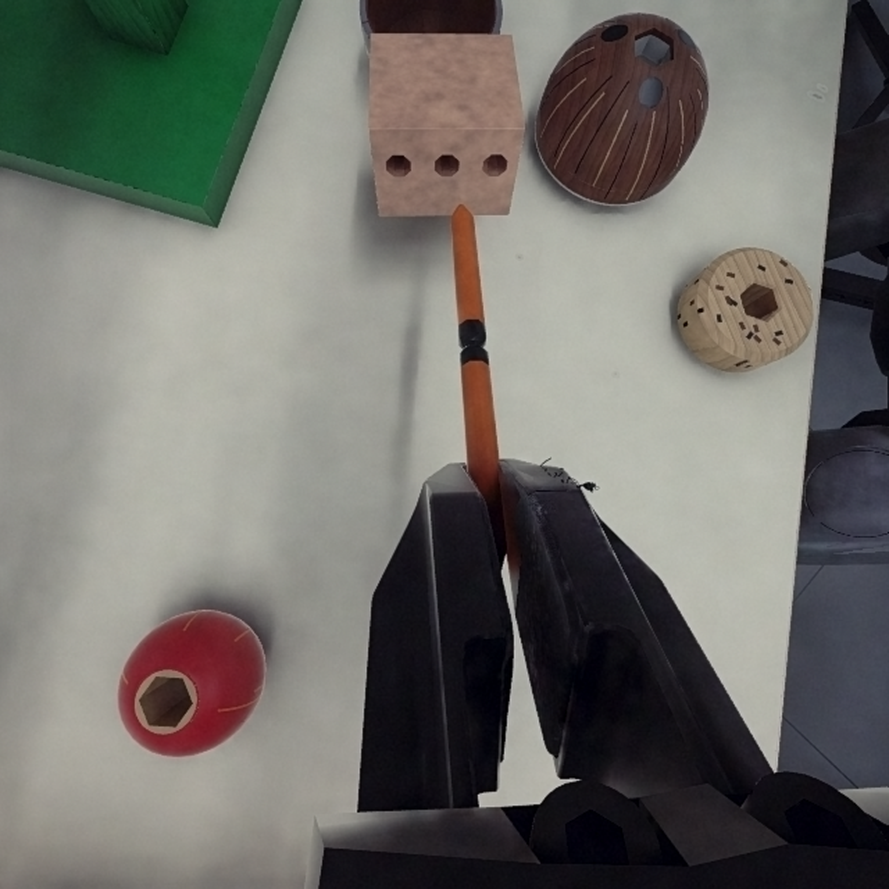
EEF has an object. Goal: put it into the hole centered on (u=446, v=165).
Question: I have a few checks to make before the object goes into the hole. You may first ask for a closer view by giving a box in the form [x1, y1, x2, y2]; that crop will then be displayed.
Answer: [320, 90, 570, 340]
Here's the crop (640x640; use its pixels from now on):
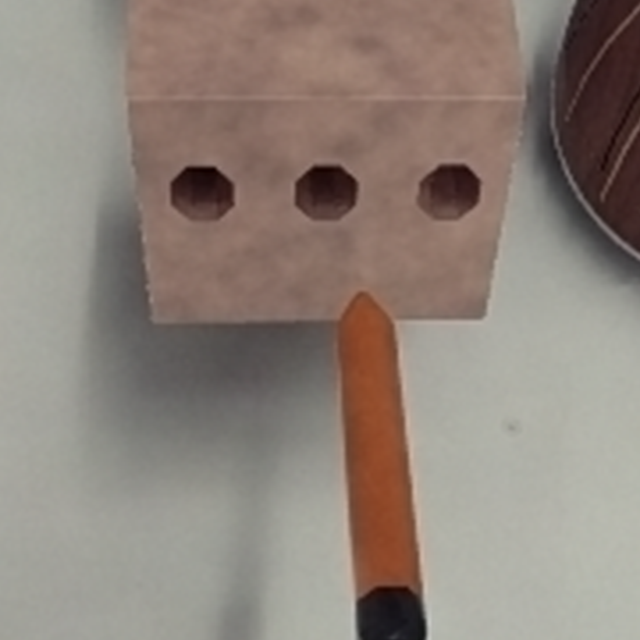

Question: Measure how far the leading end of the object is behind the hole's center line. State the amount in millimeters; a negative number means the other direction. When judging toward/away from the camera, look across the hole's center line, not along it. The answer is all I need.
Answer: -5

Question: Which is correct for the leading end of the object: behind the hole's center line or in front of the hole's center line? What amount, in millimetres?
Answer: In front, 5 mm

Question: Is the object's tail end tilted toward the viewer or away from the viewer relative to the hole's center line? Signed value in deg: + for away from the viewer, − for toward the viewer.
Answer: -10

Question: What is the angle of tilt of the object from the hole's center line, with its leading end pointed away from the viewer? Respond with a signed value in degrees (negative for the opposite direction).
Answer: 10

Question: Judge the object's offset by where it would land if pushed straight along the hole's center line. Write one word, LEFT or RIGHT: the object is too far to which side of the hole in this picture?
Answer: RIGHT

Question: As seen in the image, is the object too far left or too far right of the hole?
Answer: Too far right
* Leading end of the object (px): (362, 301)
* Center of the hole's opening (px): (326, 193)
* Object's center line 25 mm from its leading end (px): (375, 446)

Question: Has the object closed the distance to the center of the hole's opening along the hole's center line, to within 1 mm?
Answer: No
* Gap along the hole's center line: 24 mm
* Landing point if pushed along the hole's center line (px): (352, 154)
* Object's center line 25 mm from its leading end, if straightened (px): (374, 476)
